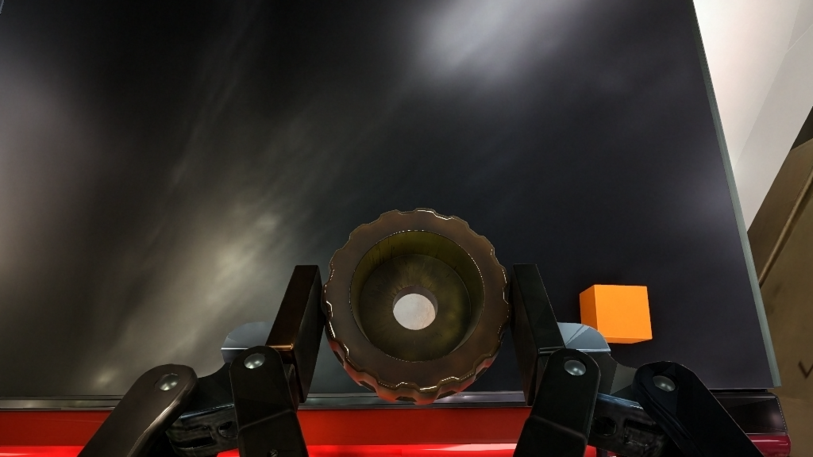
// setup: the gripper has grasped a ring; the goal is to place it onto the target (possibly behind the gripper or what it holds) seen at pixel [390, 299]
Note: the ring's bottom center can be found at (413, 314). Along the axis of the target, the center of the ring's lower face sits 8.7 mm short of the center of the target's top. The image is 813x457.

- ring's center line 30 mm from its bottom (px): (417, 294)
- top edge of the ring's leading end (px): (413, 235)
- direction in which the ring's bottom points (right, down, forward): [-0.02, 0.38, 0.93]
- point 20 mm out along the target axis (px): (388, 290)
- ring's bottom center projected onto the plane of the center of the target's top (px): (413, 317)

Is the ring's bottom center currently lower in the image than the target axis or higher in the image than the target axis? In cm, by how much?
lower, 0.7 cm

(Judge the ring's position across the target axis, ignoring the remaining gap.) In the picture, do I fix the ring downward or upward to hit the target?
Fix it upward in the picture.

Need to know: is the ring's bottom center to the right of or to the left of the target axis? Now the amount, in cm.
right, 0.9 cm

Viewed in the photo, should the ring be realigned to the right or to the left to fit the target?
Left

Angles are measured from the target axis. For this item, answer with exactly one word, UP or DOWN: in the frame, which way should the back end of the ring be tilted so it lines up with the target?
DOWN

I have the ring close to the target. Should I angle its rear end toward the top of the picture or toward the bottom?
Bottom
